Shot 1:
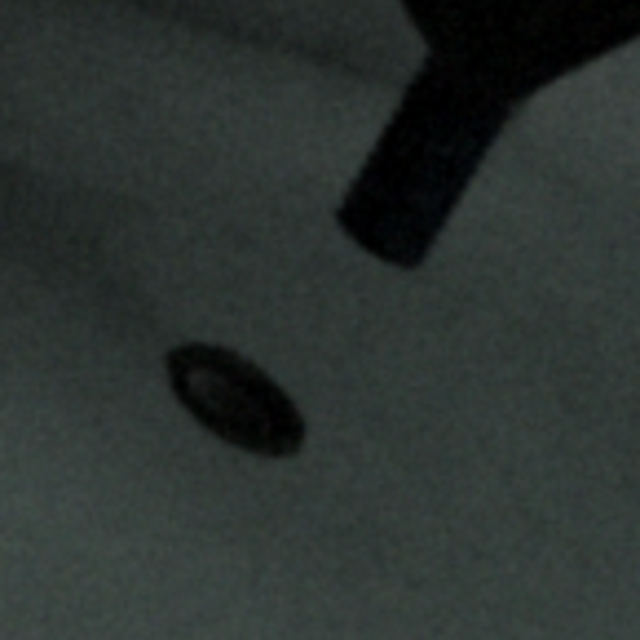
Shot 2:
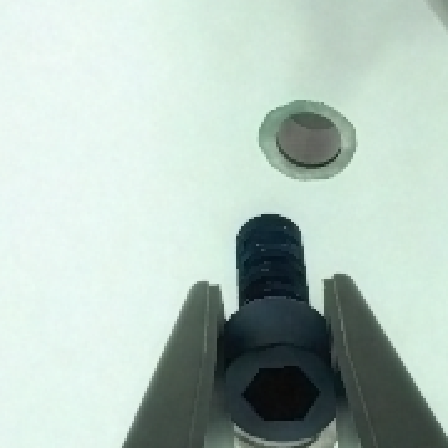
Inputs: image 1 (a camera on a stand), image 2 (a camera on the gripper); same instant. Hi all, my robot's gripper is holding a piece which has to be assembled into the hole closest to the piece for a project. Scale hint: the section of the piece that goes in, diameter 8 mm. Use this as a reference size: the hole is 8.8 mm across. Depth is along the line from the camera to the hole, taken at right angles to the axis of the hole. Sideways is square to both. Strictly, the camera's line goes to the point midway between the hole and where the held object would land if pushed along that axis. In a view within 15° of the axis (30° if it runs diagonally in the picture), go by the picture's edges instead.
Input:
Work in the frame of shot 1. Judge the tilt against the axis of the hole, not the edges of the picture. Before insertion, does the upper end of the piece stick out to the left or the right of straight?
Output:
left
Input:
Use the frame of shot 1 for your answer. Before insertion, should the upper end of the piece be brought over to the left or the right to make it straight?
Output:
right
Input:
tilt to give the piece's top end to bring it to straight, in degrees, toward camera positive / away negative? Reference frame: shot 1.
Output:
+9°
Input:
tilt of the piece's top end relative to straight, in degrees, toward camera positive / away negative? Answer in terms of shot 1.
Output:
-9°
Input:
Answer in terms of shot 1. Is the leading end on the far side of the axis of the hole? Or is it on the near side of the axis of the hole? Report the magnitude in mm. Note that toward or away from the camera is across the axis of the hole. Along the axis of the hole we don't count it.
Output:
Near side, 2.8 mm
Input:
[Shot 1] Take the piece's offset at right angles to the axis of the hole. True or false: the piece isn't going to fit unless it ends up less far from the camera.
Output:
False
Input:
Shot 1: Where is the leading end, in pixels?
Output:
(376, 240)
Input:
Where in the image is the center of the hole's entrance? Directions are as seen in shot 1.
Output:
(235, 398)
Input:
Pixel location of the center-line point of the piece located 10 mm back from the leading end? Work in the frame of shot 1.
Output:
(439, 134)
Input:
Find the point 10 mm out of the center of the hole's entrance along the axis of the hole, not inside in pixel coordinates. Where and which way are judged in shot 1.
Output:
(298, 306)
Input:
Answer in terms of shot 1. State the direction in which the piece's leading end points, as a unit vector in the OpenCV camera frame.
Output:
[-0.47, 0.83, 0.31]
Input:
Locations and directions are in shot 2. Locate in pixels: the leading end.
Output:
(268, 239)
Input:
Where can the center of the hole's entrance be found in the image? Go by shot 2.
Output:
(308, 140)
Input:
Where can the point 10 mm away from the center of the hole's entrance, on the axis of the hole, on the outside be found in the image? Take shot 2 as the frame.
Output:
(301, 181)
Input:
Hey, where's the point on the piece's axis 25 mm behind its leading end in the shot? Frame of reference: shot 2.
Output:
(279, 373)
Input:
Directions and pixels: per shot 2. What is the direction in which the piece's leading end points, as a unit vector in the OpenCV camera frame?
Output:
[0.10, -0.37, 0.93]
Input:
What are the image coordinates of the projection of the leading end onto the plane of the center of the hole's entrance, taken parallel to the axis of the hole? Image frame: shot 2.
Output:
(287, 151)
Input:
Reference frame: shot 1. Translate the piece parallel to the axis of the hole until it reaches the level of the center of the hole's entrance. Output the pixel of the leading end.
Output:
(247, 427)
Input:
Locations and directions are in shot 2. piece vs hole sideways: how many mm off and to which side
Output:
2.5 mm, left
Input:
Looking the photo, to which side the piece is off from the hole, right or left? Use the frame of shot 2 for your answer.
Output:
Left
